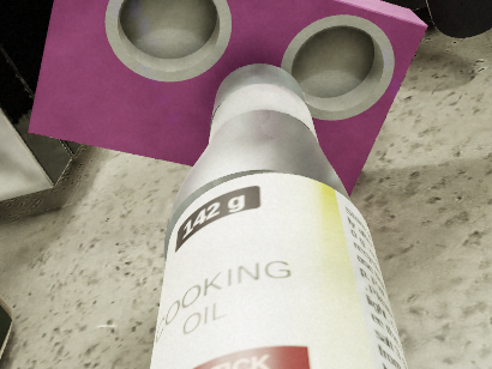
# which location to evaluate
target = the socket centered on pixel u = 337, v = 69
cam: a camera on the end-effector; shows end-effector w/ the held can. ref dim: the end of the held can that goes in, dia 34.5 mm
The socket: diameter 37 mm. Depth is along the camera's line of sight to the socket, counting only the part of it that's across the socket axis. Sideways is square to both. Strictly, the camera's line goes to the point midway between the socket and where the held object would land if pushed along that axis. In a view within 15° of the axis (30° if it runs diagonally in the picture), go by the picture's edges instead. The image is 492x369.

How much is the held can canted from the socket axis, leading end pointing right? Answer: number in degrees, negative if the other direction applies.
6.2
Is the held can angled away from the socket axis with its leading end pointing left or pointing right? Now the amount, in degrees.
Right, 6.2°
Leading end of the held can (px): (259, 102)
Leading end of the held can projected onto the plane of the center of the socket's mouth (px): (256, 91)
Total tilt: 6.7°
